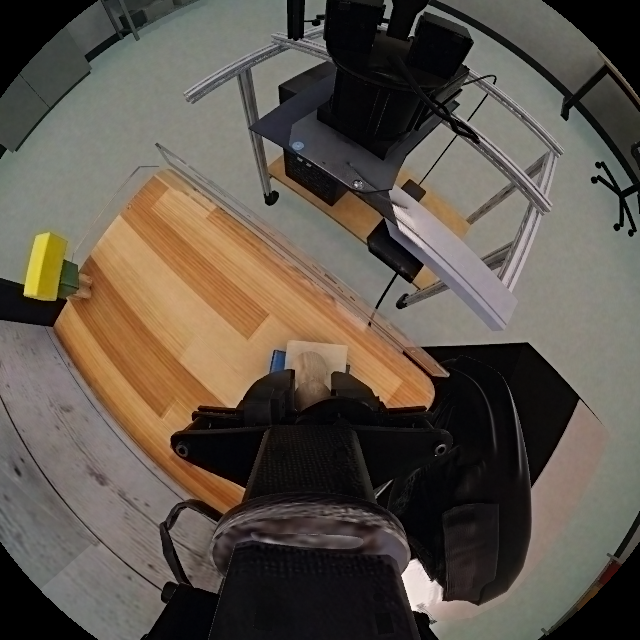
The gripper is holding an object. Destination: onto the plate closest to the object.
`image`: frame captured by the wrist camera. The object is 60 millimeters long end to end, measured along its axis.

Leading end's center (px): (309, 367)
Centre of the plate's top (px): (314, 371)
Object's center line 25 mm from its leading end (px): (310, 381)
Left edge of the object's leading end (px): (291, 367)
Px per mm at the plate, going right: 1.4
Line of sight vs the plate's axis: 6°
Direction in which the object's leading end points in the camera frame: [-0.07, -0.16, 0.99]
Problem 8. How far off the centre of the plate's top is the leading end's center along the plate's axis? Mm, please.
Unclear from nearly end-on: probably 0 to 16 mm. A side view would help.
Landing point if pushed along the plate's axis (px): (309, 366)
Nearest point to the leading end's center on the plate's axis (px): (315, 373)
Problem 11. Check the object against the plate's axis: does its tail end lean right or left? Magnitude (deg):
1° right
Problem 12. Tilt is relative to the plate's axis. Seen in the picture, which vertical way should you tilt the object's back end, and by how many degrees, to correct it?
Up, 15°
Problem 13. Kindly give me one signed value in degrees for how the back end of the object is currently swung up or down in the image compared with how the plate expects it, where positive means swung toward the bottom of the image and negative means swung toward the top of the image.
+15°
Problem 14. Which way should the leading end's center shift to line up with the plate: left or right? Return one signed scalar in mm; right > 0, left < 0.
4.4
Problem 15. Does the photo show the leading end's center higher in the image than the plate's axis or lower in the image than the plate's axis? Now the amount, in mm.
3.8 mm higher
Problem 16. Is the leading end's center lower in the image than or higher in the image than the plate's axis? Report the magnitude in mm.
3.8 mm higher
